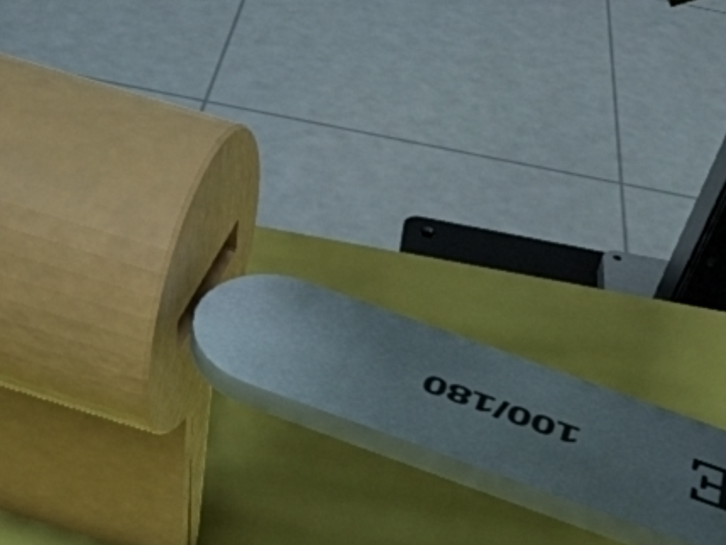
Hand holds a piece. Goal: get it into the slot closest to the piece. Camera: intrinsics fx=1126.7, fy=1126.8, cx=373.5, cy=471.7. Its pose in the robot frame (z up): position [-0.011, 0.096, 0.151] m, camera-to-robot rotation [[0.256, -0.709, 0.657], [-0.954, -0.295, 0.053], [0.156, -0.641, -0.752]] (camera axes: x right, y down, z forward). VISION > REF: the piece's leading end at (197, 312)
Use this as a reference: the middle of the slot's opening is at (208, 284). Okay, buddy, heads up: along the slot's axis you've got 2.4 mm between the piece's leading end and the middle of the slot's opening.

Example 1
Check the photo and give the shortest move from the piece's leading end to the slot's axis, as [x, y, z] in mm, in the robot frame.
[10.6, 0.0, -5.0]
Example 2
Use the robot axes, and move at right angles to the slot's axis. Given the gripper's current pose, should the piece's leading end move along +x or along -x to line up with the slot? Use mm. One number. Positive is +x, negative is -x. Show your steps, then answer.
Move toward the bottom of the picture ≈ -3.5 mm, along [-0.68, 0.00, -0.73]
Move to the far side ≈ 11.1 mm, along [0.73, 0.00, -0.68]
x: -3.5 × -0.68 + 11.1 × 0.73 = 10.5 mm
So: 10.5
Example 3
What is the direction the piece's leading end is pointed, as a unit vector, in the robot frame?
[0.05, 1.00, 0.02]
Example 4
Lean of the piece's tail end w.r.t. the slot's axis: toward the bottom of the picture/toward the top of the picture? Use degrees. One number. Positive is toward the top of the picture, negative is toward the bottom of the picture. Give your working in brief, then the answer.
Leading end at (197, 312)
50 mm back along its center line: (611, 460)
If it were straight, that would be at (617, 439)
The difference has a component of 21.5 px toward the bottom of the picture
At about 8.95 px/mm, that's 21.5 / 8.95 = 2.4 mm
Its tail end leans asin(2.4 / 50) = 3° that way, so its leading end points toward the top of the picture
So: -3
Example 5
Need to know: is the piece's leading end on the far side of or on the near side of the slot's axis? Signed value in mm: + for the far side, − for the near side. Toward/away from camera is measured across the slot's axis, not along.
-11.1
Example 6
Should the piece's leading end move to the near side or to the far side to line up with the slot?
Far side
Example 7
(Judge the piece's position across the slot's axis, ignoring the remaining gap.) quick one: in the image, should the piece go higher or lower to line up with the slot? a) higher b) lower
a
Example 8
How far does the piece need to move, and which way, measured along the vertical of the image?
3.5 mm toward the top
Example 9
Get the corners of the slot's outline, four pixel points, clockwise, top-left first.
(238, 218), (236, 251), (176, 355), (177, 321)
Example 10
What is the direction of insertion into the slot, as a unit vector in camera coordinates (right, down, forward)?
[-0.95, -0.30, 0.05]
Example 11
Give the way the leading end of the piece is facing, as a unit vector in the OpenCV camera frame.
[-0.94, -0.34, 0.07]
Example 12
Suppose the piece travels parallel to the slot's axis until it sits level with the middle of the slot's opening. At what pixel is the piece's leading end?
(178, 306)
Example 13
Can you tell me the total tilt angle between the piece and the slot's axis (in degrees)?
3 degrees
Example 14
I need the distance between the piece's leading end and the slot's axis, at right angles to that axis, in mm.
11.7 mm
